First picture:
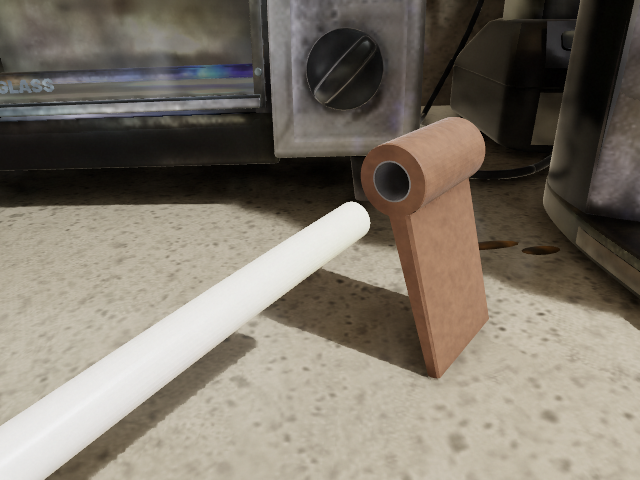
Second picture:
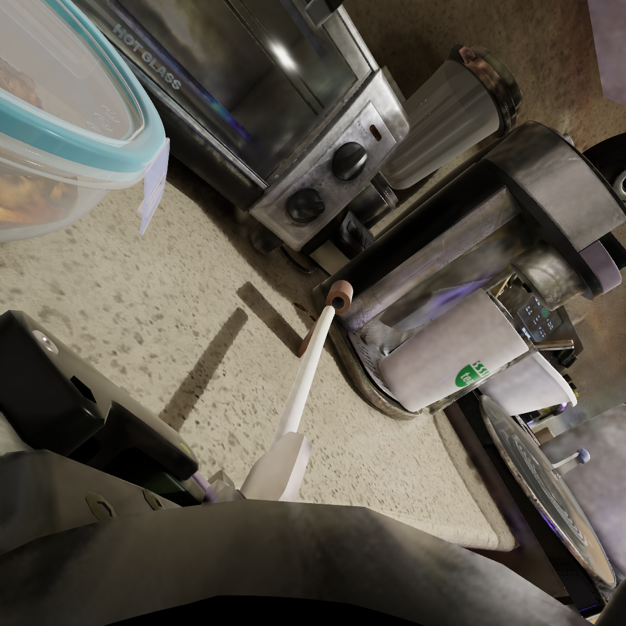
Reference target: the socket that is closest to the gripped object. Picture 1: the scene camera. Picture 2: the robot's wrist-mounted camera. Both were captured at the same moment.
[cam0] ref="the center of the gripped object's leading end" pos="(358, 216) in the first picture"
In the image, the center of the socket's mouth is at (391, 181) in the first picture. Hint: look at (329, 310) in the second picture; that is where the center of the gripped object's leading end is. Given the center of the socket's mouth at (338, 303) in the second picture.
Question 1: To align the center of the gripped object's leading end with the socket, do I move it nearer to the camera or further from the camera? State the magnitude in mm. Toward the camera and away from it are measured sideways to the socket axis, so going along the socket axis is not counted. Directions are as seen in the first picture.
Nearer, 5.1 mm
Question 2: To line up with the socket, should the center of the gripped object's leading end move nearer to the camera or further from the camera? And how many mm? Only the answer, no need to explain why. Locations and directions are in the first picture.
Nearer, 5.1 mm
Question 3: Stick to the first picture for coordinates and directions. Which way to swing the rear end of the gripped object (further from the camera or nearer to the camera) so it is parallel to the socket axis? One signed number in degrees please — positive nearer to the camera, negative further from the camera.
3
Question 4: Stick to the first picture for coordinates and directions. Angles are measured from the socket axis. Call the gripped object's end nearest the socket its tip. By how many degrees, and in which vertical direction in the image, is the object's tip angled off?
3° up
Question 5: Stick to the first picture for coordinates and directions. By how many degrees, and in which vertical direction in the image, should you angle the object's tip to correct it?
3° down
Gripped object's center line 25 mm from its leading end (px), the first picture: (297, 257)
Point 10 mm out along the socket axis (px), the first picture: (371, 191)
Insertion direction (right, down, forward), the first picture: [0.63, -0.36, 0.69]
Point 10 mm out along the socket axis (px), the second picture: (337, 306)
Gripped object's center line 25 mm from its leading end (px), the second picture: (324, 321)
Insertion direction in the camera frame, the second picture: [0.14, -0.31, 0.94]
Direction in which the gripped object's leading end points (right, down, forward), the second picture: [0.20, -0.34, 0.92]
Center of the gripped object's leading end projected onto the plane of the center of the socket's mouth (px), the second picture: (331, 305)
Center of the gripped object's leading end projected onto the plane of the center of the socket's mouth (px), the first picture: (385, 201)
